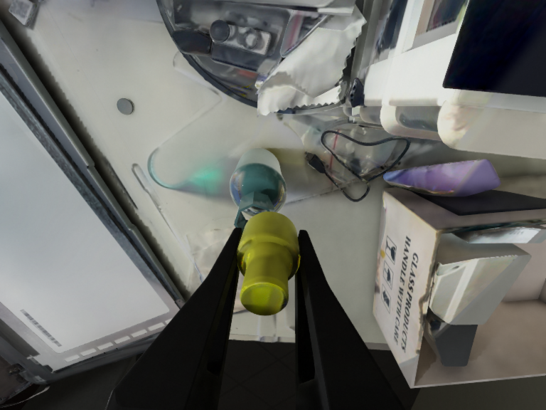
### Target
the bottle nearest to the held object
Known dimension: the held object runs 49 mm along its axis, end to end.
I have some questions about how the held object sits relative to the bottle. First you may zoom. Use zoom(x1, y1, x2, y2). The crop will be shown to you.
zoom(200, 190, 350, 340)
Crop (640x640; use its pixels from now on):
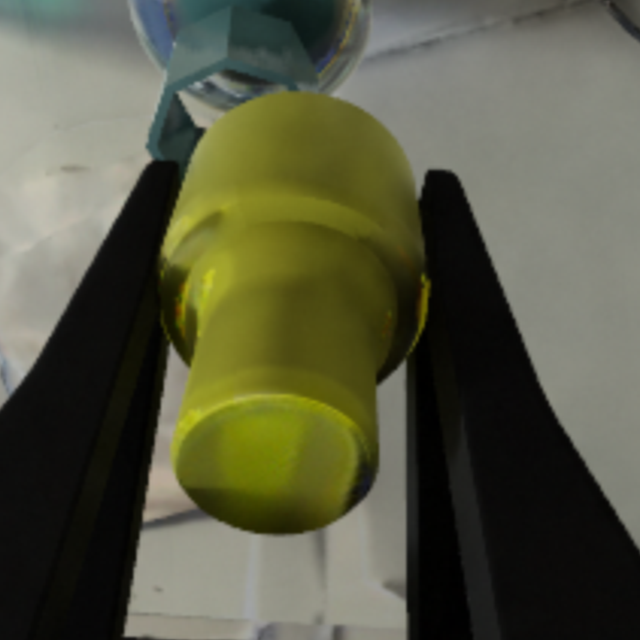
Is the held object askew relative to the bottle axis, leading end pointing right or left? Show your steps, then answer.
Leading end at [300, 197]
30 mm back along its center line: [286, 338]
If it were straight, that would be at [307, 344]
The difference has a component of 21.1 px left
At about 10.31 px/mm, that's 21.1 / 10.31 = 2.0 mm
Its back end leans asin(2.0 / 30) = 4° that way, so its leading end points right
Answer: right
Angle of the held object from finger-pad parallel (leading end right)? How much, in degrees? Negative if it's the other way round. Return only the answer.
+1
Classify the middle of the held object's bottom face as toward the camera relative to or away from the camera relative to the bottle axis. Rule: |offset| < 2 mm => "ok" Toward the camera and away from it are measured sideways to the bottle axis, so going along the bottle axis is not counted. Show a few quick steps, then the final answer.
Leading end at [300, 197], bottle at [234, 140]
Gap along the axis ≈ 13.9 mm
Pushed straight on, it lands at [298, 148]
Its miss has a component of 7.2 px away from the camera
Scale that way ≈ 6.75 px/mm
Offset = 7.2 / 6.75 = 1.1 mm
Answer: ok
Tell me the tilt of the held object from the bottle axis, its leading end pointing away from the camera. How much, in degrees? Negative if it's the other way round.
+1
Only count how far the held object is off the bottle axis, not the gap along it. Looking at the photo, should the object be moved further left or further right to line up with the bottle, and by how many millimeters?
Further left, 8.5 mm
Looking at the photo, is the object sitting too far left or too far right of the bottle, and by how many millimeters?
Too far right, 8.5 mm
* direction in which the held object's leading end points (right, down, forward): [0.04, -0.34, 0.94]
